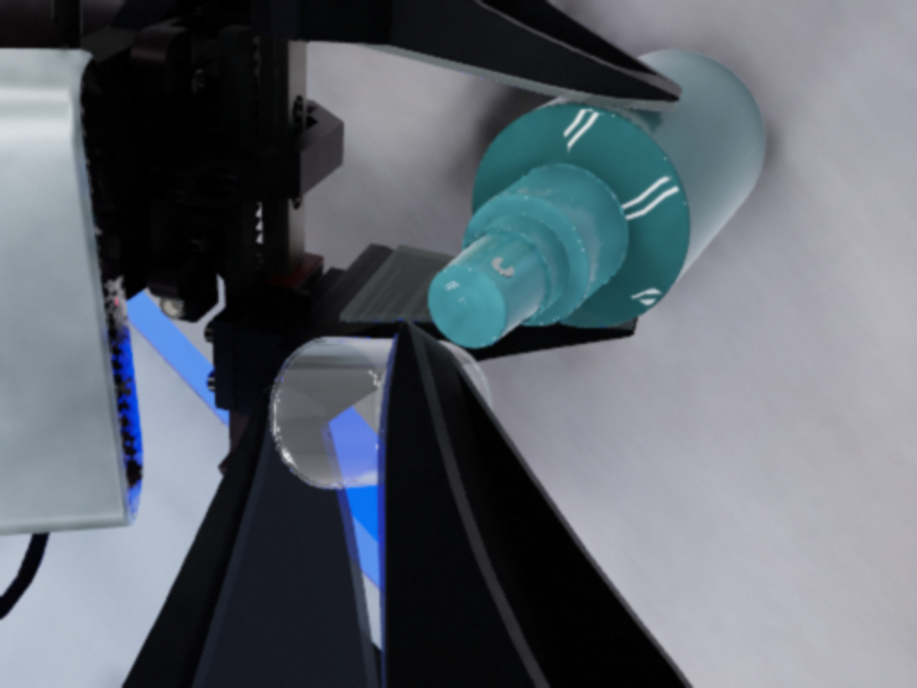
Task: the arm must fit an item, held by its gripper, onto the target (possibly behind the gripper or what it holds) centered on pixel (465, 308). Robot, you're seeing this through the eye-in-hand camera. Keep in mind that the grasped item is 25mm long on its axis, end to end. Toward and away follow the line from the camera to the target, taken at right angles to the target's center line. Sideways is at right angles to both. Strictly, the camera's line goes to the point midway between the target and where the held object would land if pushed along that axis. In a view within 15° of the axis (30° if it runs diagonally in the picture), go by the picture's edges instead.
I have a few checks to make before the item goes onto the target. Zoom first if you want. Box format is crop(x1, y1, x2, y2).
crop(250, 50, 750, 550)
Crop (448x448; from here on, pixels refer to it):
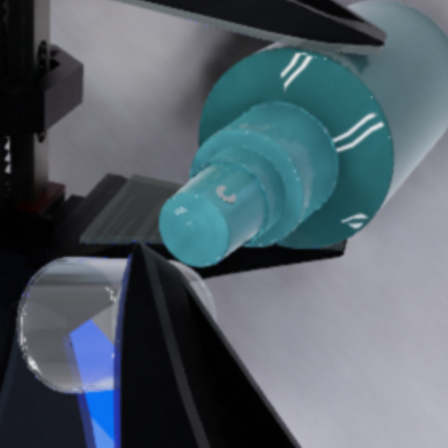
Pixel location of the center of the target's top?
(192, 231)
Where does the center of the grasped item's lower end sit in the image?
(163, 322)
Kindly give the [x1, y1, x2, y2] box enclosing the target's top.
[157, 193, 228, 268]
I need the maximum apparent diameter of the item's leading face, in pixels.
125 px
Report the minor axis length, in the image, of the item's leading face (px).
104 px
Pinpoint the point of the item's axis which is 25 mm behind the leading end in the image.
(66, 325)
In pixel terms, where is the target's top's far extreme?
(168, 253)
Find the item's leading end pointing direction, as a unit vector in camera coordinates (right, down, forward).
[0.52, 0.04, 0.85]
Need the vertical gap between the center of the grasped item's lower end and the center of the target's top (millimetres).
18.6 mm
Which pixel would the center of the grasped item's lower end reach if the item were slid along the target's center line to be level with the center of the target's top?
(213, 275)
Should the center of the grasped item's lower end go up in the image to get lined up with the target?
Yes
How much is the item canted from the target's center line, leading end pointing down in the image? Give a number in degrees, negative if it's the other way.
22
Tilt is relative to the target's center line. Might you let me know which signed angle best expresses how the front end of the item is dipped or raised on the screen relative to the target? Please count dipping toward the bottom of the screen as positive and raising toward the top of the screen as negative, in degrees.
+22°
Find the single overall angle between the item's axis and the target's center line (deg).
26 degrees
